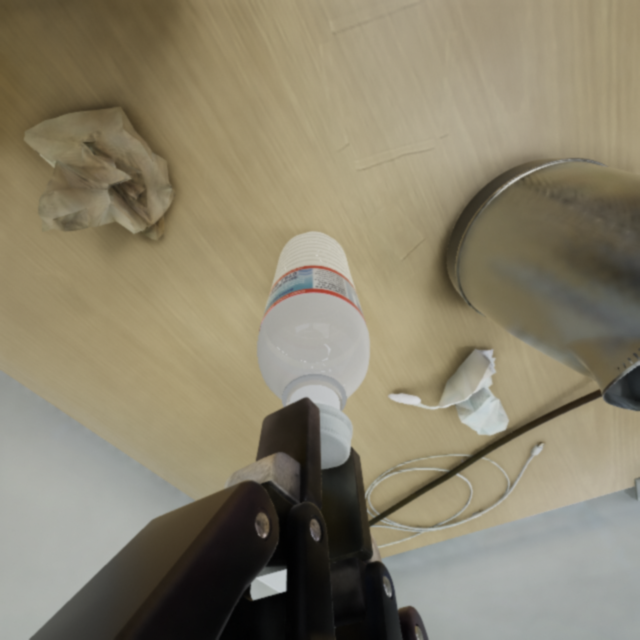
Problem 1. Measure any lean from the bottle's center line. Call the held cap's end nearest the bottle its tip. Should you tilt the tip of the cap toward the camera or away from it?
away
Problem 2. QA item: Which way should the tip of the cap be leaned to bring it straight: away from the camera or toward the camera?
The tip should be leaned 4.3° away from the camera.
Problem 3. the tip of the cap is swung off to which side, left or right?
right
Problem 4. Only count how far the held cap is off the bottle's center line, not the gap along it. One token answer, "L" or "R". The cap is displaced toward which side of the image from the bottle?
R
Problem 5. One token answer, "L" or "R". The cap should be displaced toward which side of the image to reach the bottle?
L
